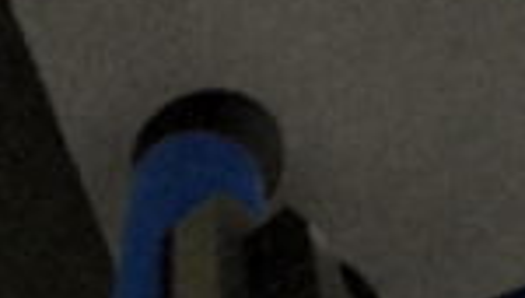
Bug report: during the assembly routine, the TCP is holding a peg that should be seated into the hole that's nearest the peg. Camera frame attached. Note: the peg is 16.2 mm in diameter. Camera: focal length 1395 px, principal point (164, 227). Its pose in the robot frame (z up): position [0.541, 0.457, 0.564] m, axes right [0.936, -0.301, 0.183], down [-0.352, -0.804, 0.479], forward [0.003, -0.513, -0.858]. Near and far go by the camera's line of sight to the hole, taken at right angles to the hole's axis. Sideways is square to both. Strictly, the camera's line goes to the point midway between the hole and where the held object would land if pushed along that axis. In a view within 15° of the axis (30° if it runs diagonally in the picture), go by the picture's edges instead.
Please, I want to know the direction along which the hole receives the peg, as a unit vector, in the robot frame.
[0.00, 0.00, -1.00]

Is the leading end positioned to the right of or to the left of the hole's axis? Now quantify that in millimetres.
2.6 mm left

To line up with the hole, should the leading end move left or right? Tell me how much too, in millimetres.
2.6 mm right

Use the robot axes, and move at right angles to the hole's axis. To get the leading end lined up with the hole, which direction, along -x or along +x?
+x

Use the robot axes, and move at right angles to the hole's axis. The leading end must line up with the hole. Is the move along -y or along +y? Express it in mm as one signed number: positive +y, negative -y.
-2.8

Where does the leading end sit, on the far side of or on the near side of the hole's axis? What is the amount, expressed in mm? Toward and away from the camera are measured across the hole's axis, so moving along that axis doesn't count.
3.0 mm to the near side

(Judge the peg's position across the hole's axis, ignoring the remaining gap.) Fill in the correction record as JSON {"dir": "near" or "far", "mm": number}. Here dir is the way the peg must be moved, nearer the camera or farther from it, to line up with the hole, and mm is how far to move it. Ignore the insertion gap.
{"dir": "far", "mm": 3.0}

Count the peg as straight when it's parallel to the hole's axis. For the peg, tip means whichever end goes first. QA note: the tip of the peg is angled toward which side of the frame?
Right

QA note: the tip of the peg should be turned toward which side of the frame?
Left

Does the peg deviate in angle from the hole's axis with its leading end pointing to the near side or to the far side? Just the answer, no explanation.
far side

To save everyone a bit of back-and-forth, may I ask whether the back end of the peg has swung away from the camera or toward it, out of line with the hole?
Toward

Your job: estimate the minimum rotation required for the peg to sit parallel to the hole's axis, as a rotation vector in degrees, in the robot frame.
[4, 13, 0]
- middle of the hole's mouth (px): (208, 162)
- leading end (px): (197, 189)
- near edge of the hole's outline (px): (178, 97)
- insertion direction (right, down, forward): [-0.18, -0.48, 0.86]
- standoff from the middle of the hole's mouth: 10.3 mm
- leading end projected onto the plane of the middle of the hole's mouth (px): (181, 152)
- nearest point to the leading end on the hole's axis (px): (225, 200)
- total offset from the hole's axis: 3.9 mm
